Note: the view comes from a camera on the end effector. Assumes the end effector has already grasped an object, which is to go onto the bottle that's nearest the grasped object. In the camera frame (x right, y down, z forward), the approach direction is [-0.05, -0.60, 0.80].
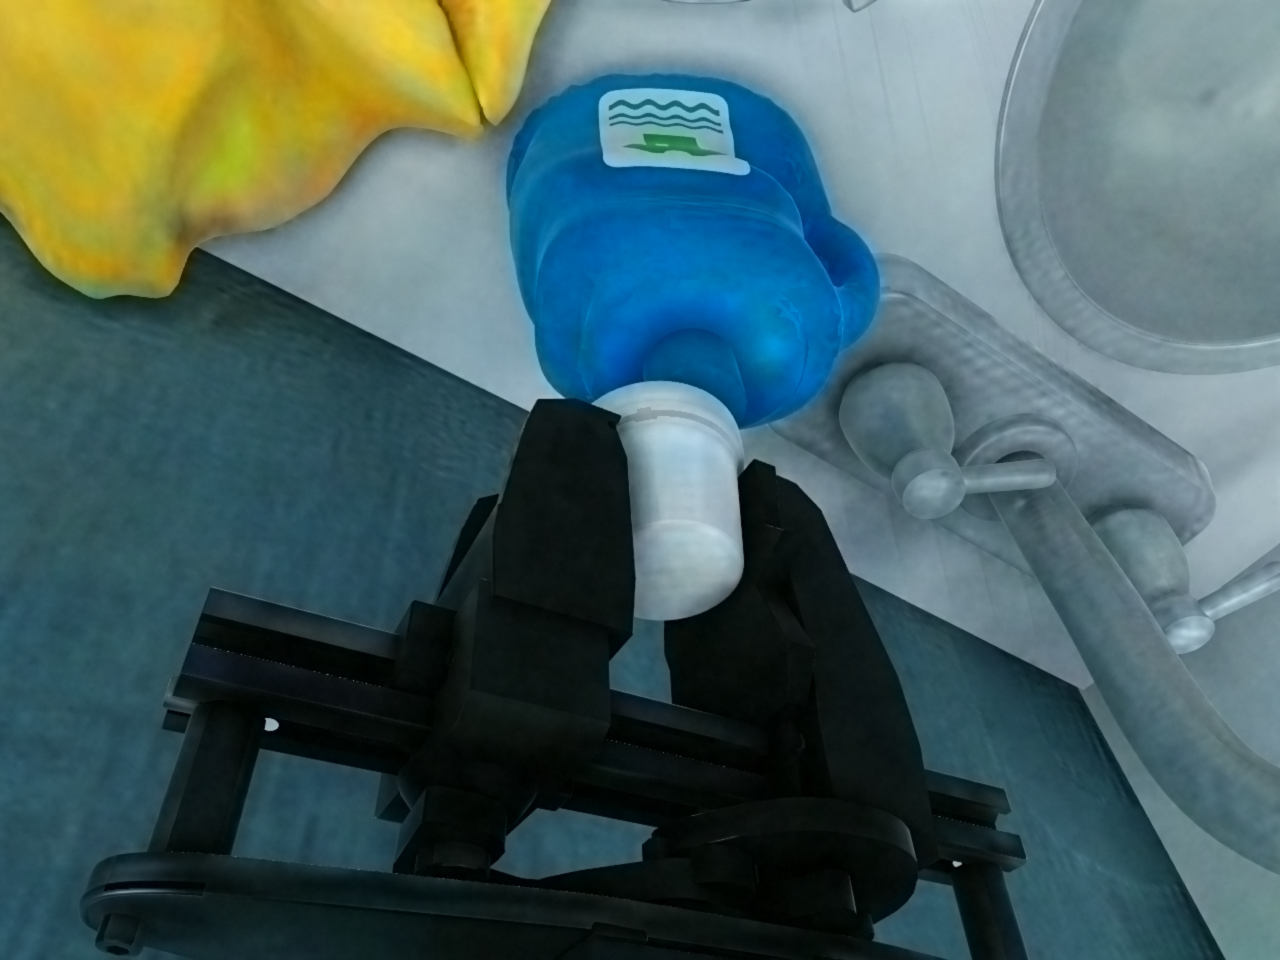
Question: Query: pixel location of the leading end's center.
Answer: [652, 448]

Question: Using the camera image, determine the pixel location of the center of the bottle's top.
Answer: [697, 409]

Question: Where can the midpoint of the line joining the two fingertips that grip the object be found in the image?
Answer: [645, 482]

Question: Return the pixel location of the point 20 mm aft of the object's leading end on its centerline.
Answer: [666, 552]

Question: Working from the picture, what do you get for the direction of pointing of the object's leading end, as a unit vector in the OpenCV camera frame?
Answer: [-0.08, -0.69, 0.72]

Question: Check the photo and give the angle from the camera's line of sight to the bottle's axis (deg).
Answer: 33.0°

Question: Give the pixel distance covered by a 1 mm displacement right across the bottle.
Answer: 6.5

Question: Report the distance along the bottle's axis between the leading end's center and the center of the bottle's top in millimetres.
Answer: 12.4 mm

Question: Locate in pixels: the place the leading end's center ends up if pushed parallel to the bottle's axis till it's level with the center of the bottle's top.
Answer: [647, 402]

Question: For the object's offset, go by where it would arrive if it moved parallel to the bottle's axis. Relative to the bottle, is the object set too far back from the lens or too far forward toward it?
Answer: Too far forward toward the lens, 2.7 mm.

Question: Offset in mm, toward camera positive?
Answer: 2.7 mm

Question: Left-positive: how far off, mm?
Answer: 7.5 mm

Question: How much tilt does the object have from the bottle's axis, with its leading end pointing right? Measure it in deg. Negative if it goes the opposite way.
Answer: -0.3

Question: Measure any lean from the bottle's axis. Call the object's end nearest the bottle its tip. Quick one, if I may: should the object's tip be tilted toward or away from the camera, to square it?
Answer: Away

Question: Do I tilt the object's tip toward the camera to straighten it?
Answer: No.

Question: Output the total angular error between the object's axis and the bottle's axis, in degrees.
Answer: 7.2°
